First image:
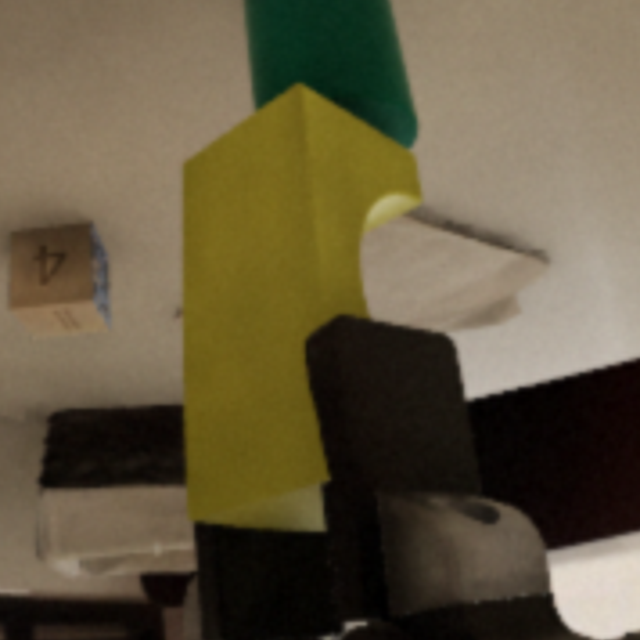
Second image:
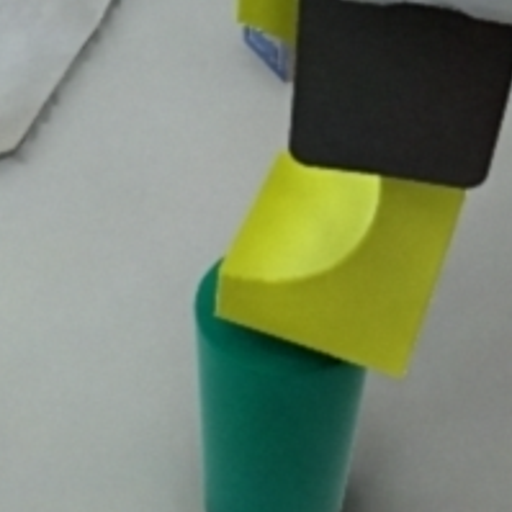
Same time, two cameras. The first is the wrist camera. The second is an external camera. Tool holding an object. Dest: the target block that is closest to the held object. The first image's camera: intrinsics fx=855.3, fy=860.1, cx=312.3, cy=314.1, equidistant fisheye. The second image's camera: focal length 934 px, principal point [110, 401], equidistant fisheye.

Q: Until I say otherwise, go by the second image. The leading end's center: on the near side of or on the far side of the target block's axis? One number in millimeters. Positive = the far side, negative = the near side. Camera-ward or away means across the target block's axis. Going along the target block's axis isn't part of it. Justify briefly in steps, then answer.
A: The second image: leading end at [335, 279], target block at [285, 302]
The first image: leading end at [299, 158], target block at [339, 143]
Let g be the gap along the axis, d the offset away from the second image's camera, and s the offset to the right in the second image
s ≈ 7.3 mm
In the second image it looks 3.9 mm out along the axis: 0.68 g + 0.74 d - 0.03 s = 3.9
In the first image it looks -7.2 mm across the axis (right is positive): -0.64 d - 0.77 s = -7.2
Solving: g = 3.4 mm, d = 2.5 mm
So: 2.5
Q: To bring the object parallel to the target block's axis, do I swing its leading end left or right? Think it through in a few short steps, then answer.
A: Leading end at [335, 279]
20 mm back along its center line: [355, 184]
If it were straight, that would be at [344, 179]
The difference has a component of 10.9 px right
At about 7.21 px/mm, that's 10.9 / 7.21 = 1.5 mm
Its back end leans asin(1.5 / 20) = 4° that way, so its leading end points left
So: right
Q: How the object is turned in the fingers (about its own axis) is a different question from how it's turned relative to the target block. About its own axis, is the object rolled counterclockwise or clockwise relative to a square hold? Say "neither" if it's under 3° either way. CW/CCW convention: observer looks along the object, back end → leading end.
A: clockwise
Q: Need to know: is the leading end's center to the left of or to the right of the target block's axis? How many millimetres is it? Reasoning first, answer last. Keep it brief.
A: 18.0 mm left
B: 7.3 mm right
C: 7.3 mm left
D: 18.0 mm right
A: Leading end at [335, 279], target block at [285, 302]
Gap along the axis ≈ 3.4 mm
Pushed straight on, it lands at [333, 295]
Its miss has a component of 47.0 px right
Scale that way ≈ 6.41 px/mm
Offset = 47.0 / 6.41 = 7.3 mm
So: B
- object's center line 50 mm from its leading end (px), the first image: [322, 442]
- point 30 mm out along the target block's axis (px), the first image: [364, 301]
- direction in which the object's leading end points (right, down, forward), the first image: [-0.08, -0.91, 0.42]
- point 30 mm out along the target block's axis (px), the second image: [292, 149]
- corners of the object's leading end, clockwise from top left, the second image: [275, 193], [442, 246], [401, 381], [214, 317]
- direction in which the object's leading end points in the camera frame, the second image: [0.04, 0.56, 0.83]
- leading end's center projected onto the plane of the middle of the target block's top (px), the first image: [297, 141]
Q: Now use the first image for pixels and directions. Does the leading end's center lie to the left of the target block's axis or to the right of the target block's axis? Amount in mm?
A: left, 7.3 mm
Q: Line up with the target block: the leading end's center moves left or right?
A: right
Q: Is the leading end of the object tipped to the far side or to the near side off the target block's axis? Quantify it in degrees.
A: far side, 4°
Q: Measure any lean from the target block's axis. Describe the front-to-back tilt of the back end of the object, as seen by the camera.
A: Leaning toward the camera
